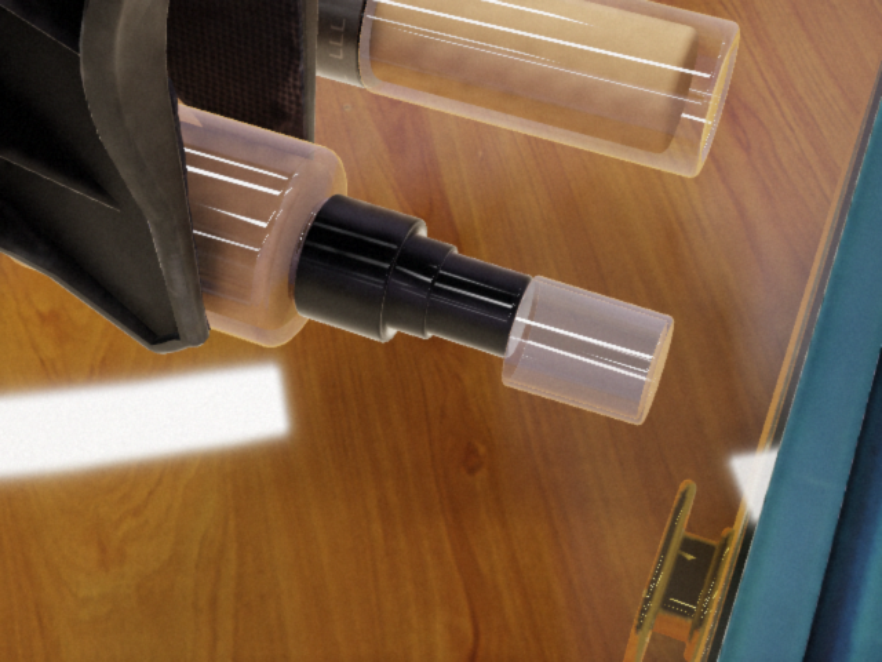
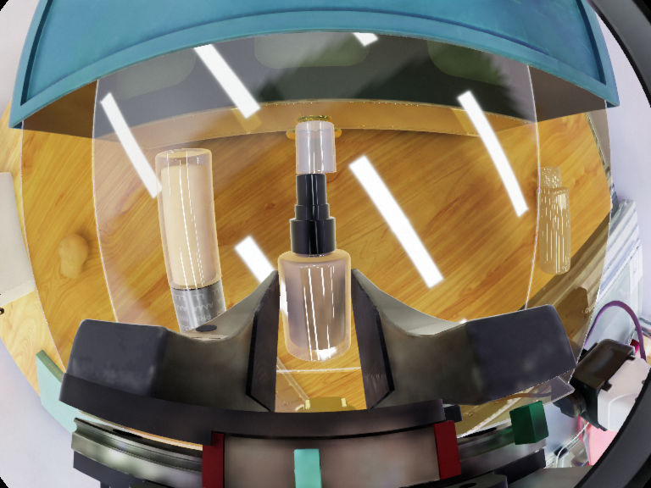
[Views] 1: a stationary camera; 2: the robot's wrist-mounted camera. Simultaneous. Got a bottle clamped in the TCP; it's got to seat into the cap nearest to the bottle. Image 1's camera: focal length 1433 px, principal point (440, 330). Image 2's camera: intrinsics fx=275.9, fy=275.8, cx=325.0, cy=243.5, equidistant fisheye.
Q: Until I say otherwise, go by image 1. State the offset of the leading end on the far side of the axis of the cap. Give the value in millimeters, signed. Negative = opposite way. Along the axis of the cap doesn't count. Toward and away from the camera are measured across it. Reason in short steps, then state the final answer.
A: Image 1: leading end at (521, 318), cap at (521, 330)
Image 2: leading end at (310, 174), cap at (316, 172)
Let g be the gap along the axis, d the offset away from image 1's camera, and s the offset downward in image 1
s ≈ -2.0 mm
In image 1 it looks 0.5 mm out along the axis: 0.99 g - 0.17 d = 0.5
In image 2 it looks -2.7 mm across the axis (right is positive): -0.62 d + 0.78 s = -2.7
Solving: g = 0.8 mm, d = 1.8 mm
Answer: 1.8
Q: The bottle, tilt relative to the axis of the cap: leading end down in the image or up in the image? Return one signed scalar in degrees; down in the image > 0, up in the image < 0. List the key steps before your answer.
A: Leading end at (521, 318)
50 mm back along its center line: (256, 234)
If it were straight, that would be at (257, 238)
The difference has a component of 3.1 px up in the image
At about 5.62 px/mm, that's 3.1 / 5.62 = 0.6 mm
Its tail end leans asin(0.6 / 50) = 1° that way, so its leading end points down in the image
Answer: 1
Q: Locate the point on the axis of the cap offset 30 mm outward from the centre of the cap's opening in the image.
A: (358, 280)
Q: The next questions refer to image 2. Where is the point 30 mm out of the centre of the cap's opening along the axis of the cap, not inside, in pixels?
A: (318, 232)
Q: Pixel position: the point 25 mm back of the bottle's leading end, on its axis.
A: (312, 225)
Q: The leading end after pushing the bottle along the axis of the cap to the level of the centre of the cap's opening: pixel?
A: (310, 172)
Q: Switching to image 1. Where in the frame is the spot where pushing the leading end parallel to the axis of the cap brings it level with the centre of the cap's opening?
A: (526, 319)
